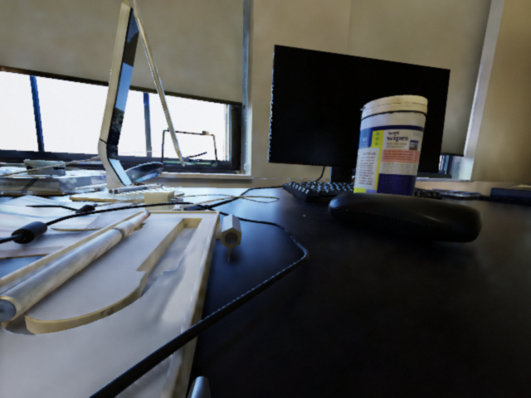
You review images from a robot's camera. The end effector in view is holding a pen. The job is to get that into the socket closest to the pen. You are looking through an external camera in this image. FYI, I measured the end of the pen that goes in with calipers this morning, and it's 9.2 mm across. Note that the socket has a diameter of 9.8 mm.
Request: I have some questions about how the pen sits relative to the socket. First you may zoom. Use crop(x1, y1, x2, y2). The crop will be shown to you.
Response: crop(80, 128, 350, 398)
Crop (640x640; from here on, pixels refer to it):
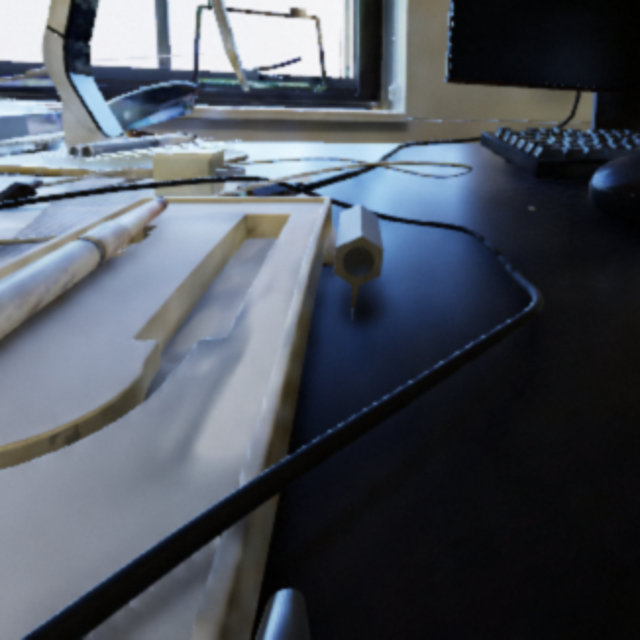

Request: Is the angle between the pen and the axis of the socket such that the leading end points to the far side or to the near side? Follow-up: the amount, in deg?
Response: Hard to tell from this view: somewhere between 28° to the near side and 17° to the far side. I'd look again from closer, or from another side.

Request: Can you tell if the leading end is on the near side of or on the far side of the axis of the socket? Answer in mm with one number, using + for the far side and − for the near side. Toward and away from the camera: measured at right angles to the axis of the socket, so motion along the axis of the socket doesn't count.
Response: 4.6

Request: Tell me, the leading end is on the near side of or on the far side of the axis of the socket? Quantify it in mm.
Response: Far side, 4.6 mm
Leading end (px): (285, 605)
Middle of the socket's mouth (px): (358, 261)
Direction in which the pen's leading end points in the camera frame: [-0.22, -0.10, 0.97]
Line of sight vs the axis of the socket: 20°
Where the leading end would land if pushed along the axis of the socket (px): (331, 275)
